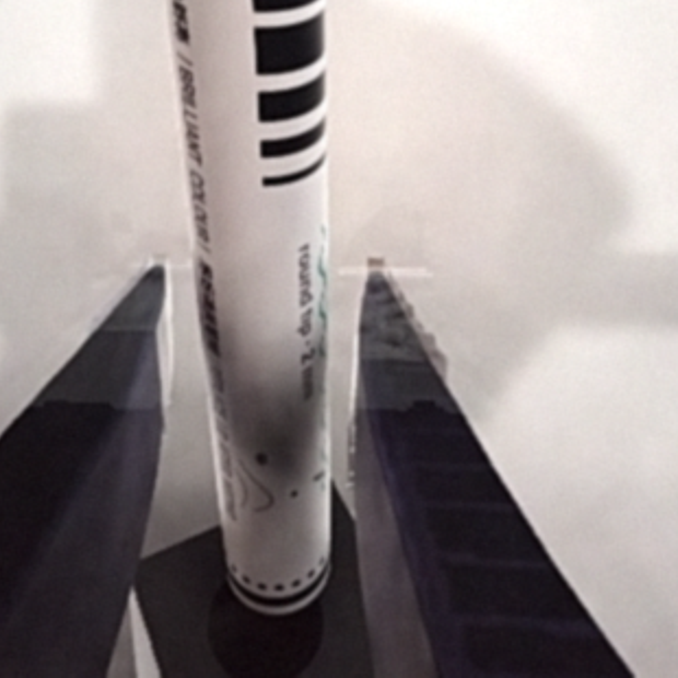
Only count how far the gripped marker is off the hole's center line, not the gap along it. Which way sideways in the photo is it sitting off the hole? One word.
right

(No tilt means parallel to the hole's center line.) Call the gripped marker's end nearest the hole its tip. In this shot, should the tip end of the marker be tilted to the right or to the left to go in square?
It should be tilted to the left.

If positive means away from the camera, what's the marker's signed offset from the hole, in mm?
+6 mm

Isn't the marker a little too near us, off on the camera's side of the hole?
No
